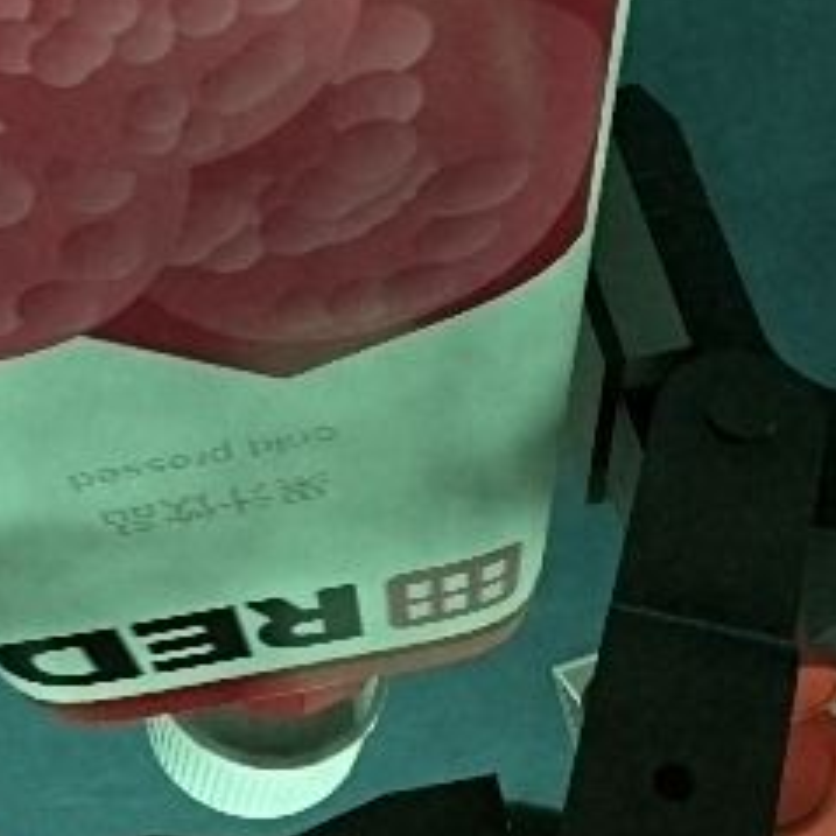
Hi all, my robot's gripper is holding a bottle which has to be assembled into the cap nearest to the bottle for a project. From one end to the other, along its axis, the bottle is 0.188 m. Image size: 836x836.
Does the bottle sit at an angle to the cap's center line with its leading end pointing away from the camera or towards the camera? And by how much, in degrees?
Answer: 13 degrees away
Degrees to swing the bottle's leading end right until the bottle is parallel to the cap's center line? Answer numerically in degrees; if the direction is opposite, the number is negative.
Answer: -11
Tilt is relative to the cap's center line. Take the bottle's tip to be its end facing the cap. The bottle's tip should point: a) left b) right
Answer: a
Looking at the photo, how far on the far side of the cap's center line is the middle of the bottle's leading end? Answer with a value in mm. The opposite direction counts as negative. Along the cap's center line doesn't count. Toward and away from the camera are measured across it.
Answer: -1
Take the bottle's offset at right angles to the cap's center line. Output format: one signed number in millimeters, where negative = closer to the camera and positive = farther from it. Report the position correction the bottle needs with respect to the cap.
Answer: 1
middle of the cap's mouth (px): (269, 655)
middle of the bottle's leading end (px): (287, 607)
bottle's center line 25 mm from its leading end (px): (268, 539)
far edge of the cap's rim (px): (294, 565)
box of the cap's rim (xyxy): [160, 564, 378, 757]
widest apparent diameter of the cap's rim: 220 px
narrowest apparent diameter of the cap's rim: 191 px
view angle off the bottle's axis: 22 degrees
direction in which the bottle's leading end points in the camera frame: [0.13, 0.40, 0.91]
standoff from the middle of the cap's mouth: 18 mm
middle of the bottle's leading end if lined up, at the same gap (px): (285, 598)
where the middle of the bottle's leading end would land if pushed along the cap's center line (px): (272, 664)
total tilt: 17 degrees
